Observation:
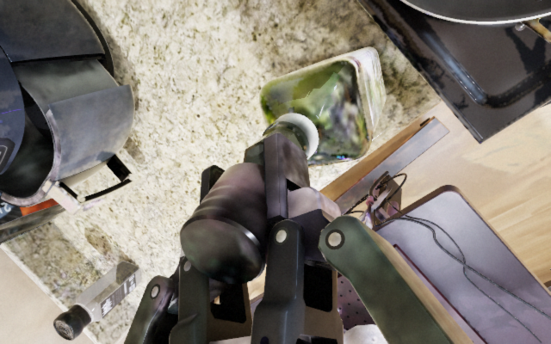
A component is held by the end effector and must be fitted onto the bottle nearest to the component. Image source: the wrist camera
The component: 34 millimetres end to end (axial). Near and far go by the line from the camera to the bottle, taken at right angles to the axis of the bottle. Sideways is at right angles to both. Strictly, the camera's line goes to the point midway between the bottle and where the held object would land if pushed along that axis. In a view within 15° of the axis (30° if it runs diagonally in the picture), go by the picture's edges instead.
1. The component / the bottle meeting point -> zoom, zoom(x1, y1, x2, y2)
zoom(180, 120, 390, 330)
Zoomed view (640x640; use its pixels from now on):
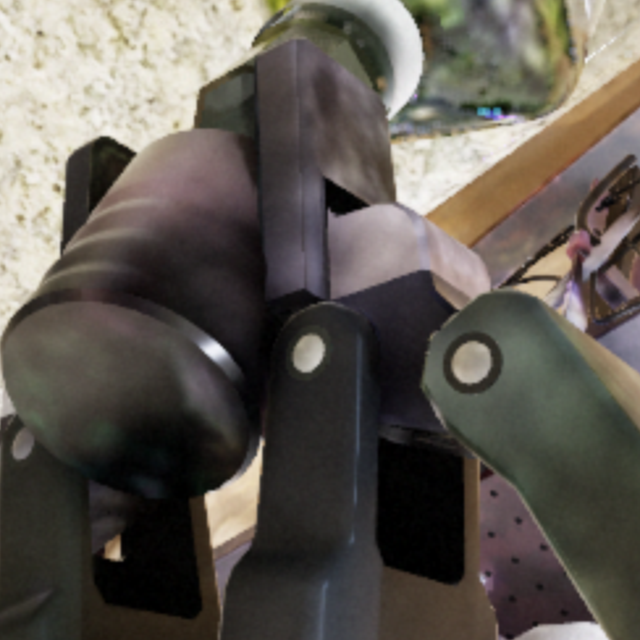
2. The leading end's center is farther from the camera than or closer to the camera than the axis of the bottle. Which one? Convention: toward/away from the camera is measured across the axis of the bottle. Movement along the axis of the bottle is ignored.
closer
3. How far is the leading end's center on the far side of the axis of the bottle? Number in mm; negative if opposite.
-6.4
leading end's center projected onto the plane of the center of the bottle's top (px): [307, 138]
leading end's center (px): [224, 226]
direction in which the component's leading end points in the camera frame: [0.27, -0.51, 0.82]
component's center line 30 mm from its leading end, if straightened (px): [115, 343]
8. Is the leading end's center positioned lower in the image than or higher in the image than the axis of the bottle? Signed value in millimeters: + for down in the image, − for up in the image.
6.1
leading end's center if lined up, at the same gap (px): [166, 221]
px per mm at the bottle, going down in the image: 5.9
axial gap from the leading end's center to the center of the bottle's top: 33.8 mm
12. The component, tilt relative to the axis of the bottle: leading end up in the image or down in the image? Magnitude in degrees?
up, 9°
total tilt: 10°
